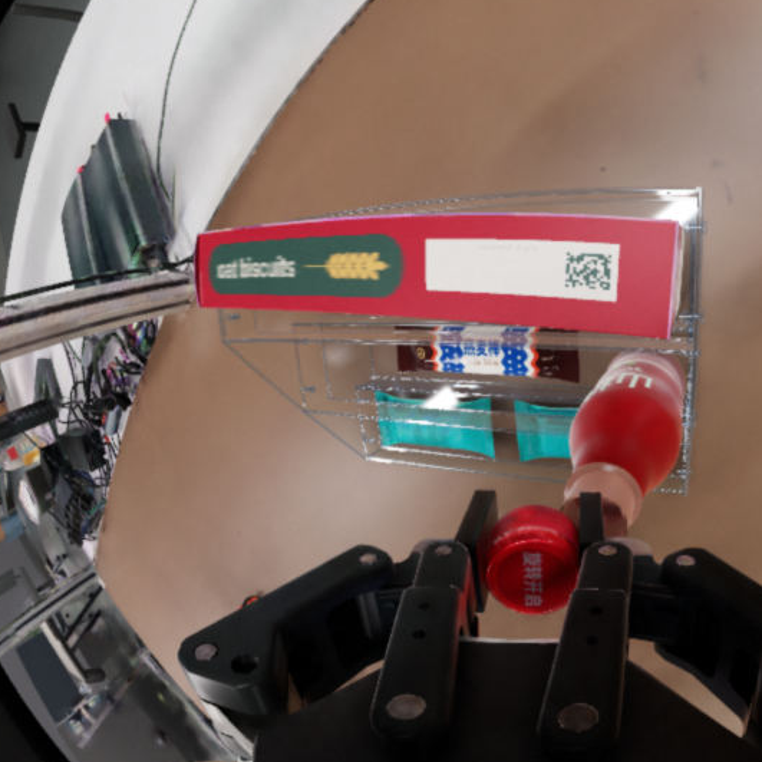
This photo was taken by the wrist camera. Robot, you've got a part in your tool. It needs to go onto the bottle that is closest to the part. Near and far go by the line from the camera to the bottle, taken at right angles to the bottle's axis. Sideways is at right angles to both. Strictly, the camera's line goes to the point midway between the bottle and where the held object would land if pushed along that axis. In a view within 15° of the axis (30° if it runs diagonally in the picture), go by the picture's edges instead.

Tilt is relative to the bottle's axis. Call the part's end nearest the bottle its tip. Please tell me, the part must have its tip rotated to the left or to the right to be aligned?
To the right.
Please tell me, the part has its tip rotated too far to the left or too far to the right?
Too far to the left.
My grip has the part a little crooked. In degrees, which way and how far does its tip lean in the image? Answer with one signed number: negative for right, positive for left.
12°
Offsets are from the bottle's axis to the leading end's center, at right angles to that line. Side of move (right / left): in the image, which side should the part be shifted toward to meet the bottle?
Right
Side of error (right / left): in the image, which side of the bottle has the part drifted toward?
Left
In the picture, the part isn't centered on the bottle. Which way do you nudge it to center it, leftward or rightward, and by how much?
Rightward, 13 mm
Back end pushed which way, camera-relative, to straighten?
Away from the camera.
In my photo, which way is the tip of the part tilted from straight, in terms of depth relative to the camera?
Away from the camera
